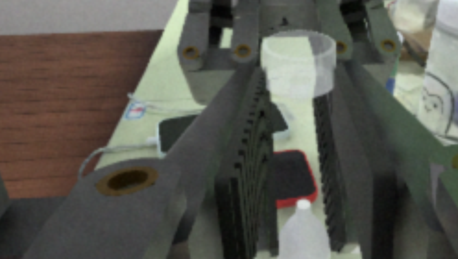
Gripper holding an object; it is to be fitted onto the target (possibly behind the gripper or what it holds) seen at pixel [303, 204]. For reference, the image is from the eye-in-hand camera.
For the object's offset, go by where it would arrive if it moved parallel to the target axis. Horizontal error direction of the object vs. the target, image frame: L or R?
L
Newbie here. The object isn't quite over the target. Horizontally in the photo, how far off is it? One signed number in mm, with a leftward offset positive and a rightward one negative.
+1 mm
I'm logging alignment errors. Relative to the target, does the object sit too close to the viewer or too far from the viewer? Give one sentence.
It sits too far from the viewer.
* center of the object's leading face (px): [299, 98]
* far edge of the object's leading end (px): [299, 94]
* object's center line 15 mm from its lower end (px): [299, 50]
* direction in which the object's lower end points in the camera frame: [0.00, 0.82, 0.57]
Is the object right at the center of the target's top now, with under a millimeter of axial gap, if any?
no
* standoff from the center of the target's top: 38 mm
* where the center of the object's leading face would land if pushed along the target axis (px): [299, 196]
